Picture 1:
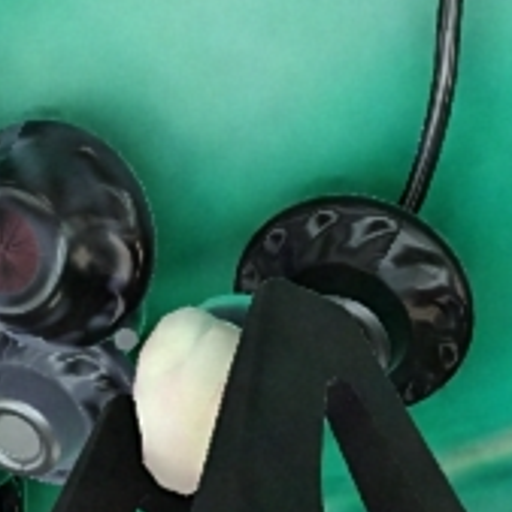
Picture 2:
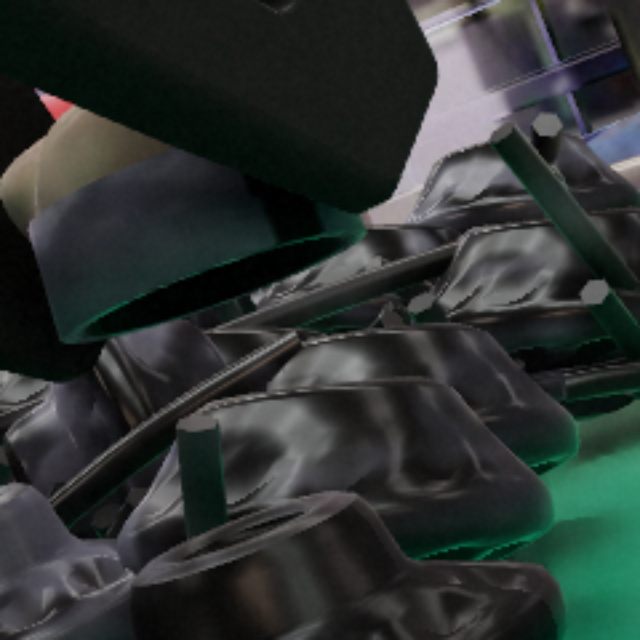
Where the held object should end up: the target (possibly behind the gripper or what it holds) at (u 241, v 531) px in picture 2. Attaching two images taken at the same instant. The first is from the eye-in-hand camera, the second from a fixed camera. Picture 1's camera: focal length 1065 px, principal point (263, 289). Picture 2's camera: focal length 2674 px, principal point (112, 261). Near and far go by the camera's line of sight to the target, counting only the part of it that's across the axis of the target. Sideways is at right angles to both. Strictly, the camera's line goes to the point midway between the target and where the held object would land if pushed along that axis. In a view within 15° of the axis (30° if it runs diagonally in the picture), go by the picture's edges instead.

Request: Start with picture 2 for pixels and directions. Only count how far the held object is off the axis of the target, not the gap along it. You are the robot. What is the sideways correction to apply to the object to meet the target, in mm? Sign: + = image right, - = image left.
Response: -4.9 mm
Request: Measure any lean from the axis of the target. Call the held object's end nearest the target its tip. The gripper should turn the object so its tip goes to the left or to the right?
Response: So the tip goes to the right.
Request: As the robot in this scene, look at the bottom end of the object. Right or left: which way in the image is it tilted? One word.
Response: left
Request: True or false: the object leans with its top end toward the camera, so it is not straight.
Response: False
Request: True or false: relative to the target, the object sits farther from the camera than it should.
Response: True
